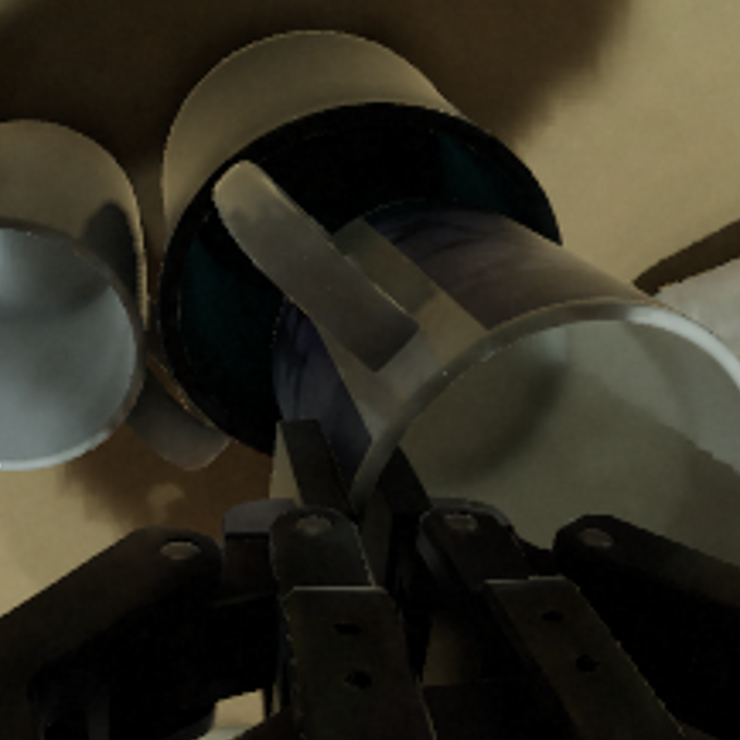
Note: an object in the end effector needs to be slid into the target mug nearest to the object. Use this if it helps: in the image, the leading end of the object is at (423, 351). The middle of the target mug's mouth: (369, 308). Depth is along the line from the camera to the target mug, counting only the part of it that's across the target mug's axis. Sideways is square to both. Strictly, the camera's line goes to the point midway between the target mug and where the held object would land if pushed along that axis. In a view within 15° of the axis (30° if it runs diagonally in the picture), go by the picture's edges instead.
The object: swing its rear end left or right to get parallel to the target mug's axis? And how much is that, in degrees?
6° left
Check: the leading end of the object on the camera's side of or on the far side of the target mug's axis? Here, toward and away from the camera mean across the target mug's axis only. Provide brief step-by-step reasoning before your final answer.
Leading end at (423, 351), target mug at (369, 308)
Gap along the axis ≈ 10.6 mm
Pushed straight in, it lands at (413, 328)
Its miss has a component of 36.4 px away from the camera
Scale that way ≈ 3.4 px/mm
Offset = 36.4 / 3.4 = 10.7 mm
Answer: Far side
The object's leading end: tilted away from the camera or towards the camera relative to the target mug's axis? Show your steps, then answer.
If it were straight, the object would be seen about 35° from end-on
It's seen about 24° from end-on
Its rear end leans 35 - 24 = 11° towards the camera, so its leading end points away from the camera
Answer: Away
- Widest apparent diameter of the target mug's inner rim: 377 px
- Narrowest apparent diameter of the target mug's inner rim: 325 px
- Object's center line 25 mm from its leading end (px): (454, 387)
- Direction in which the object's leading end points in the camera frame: [0.00, -0.36, 0.93]
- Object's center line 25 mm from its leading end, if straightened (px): (450, 411)
